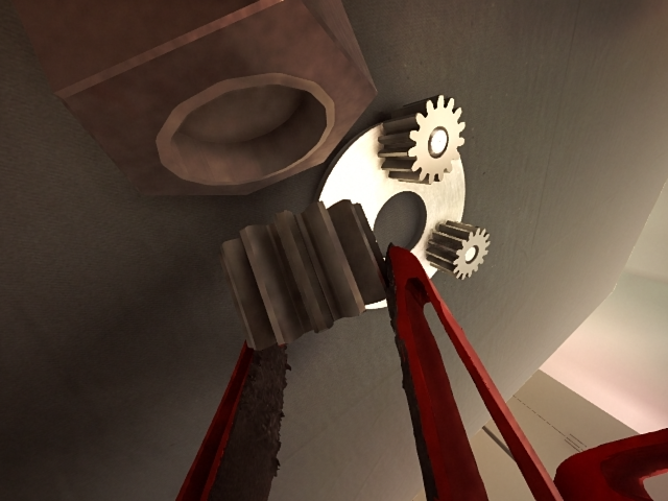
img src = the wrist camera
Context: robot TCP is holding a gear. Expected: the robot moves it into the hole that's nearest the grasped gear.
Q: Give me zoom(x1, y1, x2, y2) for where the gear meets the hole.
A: zoom(90, 50, 460, 420)
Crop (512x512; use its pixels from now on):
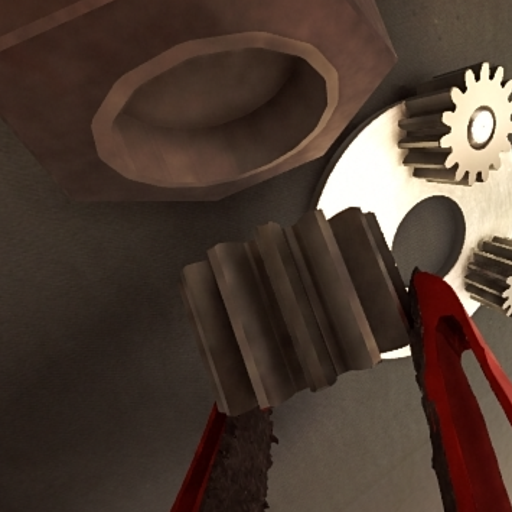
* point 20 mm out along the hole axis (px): (269, 220)
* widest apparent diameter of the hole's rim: 221 px
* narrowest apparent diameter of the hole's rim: 125 px

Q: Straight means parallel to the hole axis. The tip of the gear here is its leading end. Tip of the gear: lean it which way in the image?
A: Left
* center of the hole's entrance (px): (233, 133)
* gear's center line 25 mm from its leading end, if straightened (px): (327, 358)
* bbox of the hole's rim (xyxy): [112, 48, 327, 182]

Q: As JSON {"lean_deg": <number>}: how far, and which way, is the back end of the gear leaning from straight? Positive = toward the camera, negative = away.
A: {"lean_deg": 8}

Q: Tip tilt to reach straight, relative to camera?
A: 8° toward the camera.
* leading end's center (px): (283, 253)
